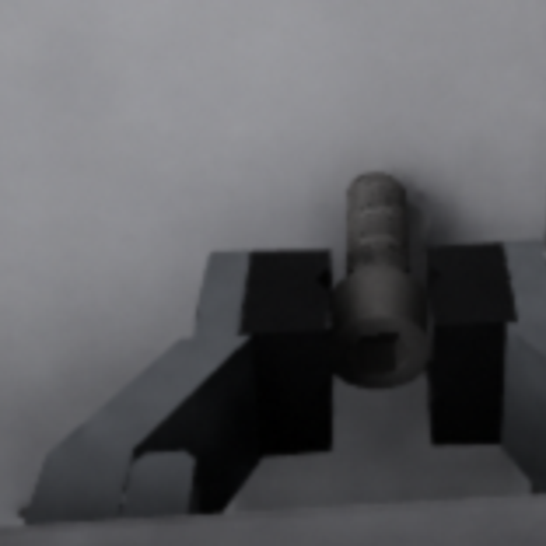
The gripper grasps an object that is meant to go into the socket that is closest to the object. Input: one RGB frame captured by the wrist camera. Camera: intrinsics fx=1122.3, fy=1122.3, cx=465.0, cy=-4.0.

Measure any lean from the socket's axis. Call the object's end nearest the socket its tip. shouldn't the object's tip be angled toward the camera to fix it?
no

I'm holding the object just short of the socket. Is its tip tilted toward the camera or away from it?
Toward the camera.

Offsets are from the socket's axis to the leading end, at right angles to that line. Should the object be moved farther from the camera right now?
Yes

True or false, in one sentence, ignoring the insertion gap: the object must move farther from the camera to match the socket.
True, it must move farther from the camera.

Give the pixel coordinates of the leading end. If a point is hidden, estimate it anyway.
(376, 193)

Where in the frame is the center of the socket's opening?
(397, 229)

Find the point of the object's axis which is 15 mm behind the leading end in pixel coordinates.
(378, 271)

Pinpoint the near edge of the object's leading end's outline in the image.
(375, 170)

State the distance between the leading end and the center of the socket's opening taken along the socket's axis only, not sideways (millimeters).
2 mm

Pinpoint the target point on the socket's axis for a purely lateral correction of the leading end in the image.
(397, 237)

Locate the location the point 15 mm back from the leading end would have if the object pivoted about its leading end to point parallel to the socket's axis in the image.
(379, 261)

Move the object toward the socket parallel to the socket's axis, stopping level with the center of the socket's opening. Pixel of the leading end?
(376, 185)
